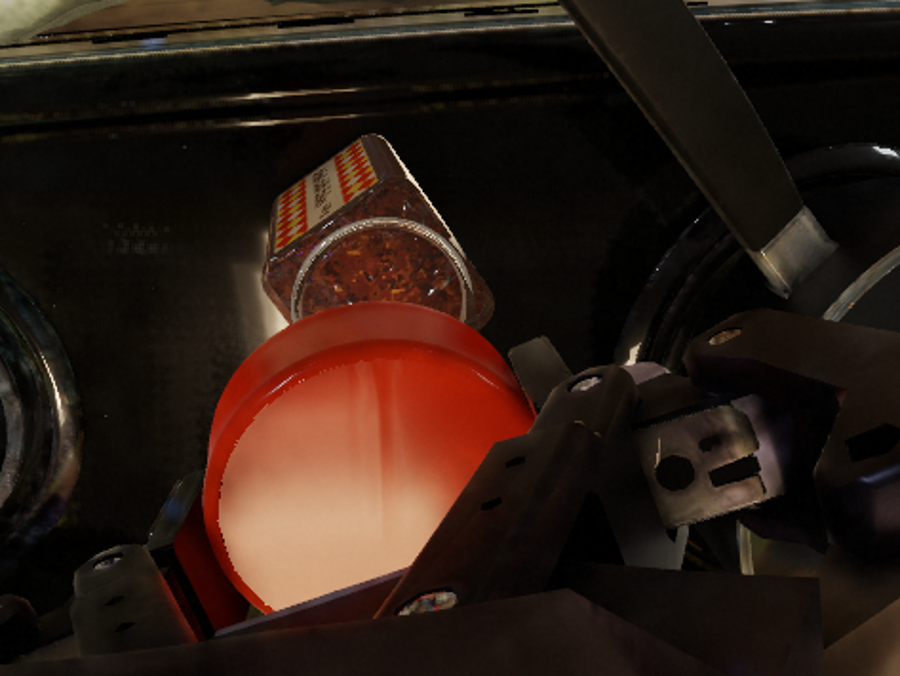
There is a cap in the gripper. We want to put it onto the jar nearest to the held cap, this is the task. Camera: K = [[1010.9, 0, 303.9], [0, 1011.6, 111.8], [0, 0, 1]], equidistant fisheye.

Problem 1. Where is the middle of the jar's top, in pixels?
[388, 328]

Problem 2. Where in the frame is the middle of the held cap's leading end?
[371, 451]

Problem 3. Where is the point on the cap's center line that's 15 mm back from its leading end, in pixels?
[377, 490]

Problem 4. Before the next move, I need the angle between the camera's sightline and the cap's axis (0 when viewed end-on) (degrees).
26°

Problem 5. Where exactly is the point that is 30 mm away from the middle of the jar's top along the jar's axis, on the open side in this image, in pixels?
[398, 366]

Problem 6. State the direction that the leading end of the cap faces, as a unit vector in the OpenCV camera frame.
[-0.01, -0.11, 0.99]

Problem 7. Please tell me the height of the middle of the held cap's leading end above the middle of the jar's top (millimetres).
104 mm

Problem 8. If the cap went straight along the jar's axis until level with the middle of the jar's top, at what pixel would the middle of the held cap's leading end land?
[345, 288]

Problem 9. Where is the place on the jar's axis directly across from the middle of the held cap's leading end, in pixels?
[436, 507]

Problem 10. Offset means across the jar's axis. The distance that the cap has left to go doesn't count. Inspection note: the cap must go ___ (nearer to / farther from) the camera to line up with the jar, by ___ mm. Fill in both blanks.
Farther from, 14 mm

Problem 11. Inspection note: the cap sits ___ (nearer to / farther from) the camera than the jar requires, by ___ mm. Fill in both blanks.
Nearer to, 14 mm

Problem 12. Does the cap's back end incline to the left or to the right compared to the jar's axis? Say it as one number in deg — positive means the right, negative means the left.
0

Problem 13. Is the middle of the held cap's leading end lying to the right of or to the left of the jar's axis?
left

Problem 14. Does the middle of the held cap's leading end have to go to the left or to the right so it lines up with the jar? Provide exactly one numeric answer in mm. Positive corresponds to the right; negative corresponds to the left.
+9

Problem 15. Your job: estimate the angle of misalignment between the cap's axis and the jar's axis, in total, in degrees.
0°
